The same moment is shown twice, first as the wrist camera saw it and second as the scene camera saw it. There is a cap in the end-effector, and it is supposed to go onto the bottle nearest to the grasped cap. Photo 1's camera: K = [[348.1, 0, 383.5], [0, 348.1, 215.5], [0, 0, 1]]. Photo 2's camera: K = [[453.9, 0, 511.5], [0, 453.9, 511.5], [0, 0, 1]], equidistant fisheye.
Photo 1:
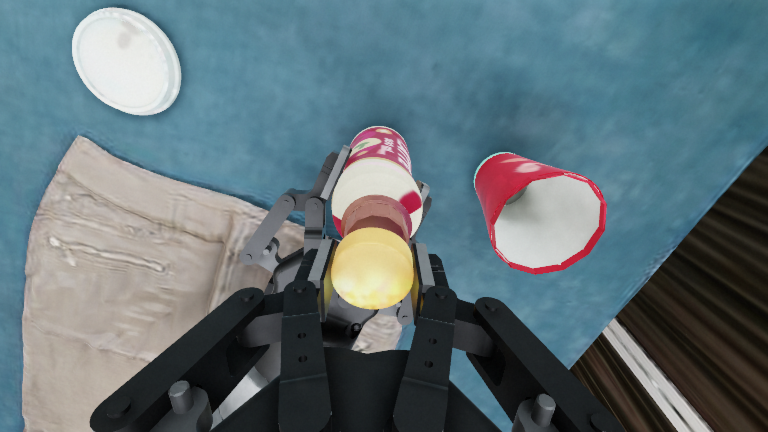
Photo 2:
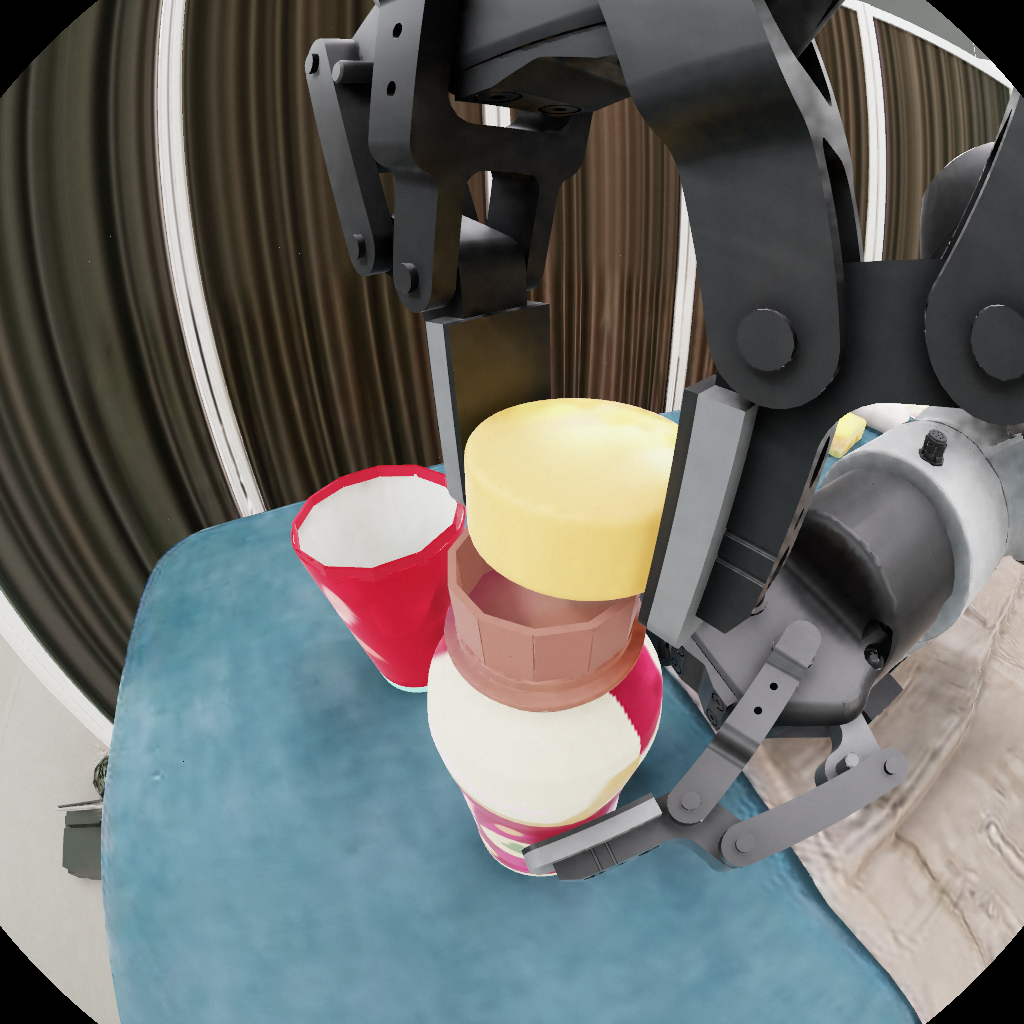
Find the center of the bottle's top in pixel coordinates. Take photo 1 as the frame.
(375, 243)

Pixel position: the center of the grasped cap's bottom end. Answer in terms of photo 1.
(374, 258)

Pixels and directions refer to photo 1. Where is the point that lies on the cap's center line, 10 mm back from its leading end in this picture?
(373, 270)

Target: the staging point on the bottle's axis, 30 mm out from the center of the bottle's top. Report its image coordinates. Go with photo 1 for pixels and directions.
(373, 278)

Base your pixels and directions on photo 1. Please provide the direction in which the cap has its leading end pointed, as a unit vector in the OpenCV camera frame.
[0.01, -0.47, 0.88]

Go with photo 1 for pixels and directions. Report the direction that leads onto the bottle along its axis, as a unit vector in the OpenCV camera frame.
[0.00, -0.43, 0.90]

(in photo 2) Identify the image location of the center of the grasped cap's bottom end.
(578, 525)

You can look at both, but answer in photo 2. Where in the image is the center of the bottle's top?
(546, 555)

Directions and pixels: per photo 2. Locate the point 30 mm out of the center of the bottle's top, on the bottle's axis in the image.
(546, 381)

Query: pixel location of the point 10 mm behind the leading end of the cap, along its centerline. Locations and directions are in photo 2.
(583, 475)

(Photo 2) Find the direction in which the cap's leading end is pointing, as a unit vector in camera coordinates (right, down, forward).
[0.00, 0.82, 0.57]

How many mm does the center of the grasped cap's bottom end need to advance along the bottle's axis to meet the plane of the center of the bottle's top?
2.3 mm

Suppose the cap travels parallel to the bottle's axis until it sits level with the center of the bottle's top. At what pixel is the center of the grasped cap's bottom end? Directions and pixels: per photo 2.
(577, 536)

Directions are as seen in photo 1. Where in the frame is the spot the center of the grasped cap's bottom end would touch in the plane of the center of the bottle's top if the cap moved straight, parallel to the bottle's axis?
(374, 256)

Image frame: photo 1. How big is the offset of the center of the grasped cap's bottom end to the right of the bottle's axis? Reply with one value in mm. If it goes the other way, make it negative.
-0.3

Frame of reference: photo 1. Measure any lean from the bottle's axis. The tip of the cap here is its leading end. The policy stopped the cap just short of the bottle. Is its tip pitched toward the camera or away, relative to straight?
Its tip is pitched toward the camera.

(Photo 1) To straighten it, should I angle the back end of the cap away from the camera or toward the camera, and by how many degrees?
Toward the camera, 3 degrees

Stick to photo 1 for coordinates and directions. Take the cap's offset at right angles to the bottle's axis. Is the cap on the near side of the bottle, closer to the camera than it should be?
No

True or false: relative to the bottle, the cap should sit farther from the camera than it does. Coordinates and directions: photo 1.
False

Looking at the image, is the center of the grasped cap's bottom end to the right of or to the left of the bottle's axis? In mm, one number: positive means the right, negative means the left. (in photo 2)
5.3

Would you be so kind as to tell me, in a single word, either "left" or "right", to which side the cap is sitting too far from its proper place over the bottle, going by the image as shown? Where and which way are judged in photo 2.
right
